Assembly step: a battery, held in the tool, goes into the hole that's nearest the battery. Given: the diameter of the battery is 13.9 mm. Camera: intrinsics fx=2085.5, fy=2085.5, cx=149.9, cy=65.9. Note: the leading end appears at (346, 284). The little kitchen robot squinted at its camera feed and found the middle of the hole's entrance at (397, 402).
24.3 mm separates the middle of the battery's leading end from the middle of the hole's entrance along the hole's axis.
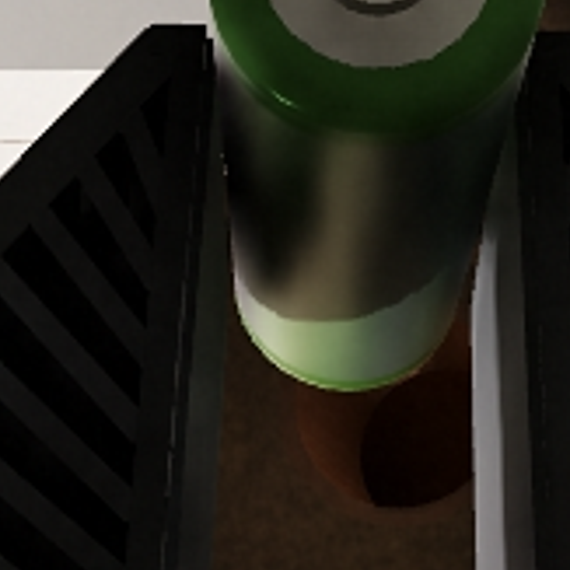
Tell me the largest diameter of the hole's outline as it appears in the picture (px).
209 px

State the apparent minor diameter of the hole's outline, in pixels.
206 px

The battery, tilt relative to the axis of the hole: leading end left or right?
left

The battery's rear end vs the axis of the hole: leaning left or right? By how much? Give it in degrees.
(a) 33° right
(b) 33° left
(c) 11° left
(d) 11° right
d

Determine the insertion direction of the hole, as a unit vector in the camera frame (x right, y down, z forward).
[0.25, 0.30, 0.92]

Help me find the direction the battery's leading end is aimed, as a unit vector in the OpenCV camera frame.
[0.06, 0.37, 0.93]

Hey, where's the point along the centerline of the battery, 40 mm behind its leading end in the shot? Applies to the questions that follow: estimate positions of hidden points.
(369, 44)

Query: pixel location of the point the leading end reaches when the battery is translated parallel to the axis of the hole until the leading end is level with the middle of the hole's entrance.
(401, 352)

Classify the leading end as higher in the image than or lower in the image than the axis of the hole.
higher

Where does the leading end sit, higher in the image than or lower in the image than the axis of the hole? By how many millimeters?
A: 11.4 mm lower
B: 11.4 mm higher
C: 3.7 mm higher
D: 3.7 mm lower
C

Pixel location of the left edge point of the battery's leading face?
(234, 284)

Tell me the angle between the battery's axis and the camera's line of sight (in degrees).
16°

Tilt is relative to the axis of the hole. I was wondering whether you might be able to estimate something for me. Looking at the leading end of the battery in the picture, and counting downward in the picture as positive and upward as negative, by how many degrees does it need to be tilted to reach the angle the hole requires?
-3°
